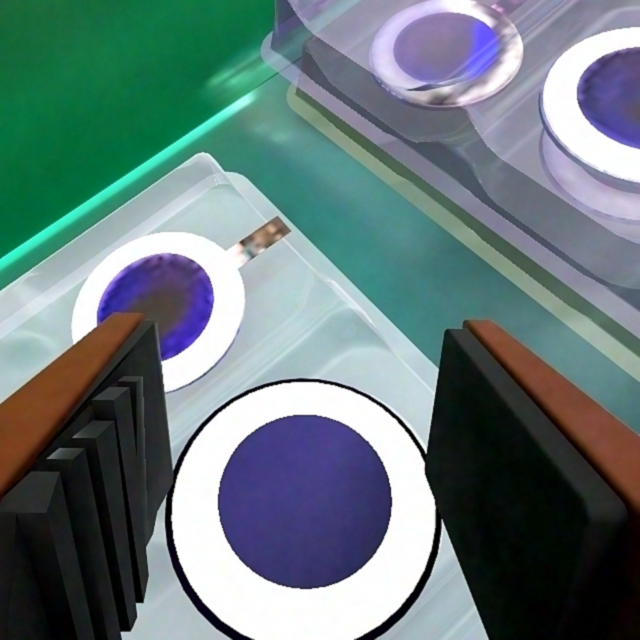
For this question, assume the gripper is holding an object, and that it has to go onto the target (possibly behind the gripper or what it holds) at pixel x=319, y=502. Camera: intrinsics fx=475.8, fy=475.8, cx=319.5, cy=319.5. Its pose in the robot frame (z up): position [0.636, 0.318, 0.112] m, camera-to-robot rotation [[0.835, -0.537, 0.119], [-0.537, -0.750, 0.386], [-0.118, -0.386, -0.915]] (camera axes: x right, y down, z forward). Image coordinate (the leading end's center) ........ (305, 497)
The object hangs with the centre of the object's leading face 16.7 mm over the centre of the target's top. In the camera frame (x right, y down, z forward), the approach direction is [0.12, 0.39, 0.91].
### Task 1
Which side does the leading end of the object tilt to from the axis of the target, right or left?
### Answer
left
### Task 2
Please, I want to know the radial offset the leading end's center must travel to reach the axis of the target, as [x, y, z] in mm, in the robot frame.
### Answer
[0.2, -0.4, 0.0]
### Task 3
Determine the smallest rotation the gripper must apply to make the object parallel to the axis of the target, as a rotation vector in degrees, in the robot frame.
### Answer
[9, -18, 0]
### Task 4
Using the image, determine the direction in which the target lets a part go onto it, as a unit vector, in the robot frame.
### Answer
[0.00, 0.00, -1.00]
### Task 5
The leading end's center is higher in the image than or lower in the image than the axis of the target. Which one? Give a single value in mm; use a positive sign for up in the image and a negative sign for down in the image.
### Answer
0.2
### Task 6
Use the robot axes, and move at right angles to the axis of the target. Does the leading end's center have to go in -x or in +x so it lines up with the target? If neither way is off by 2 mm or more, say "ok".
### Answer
ok
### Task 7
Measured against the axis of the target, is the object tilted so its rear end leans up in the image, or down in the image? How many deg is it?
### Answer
up, 17 degrees
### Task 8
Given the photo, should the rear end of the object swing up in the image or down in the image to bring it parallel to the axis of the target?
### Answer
down
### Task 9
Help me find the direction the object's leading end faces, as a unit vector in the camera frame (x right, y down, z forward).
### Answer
[-0.06, 0.65, 0.76]
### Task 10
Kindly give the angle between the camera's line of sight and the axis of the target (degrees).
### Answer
7 degrees
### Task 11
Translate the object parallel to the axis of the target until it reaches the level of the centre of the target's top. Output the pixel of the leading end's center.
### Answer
(317, 501)
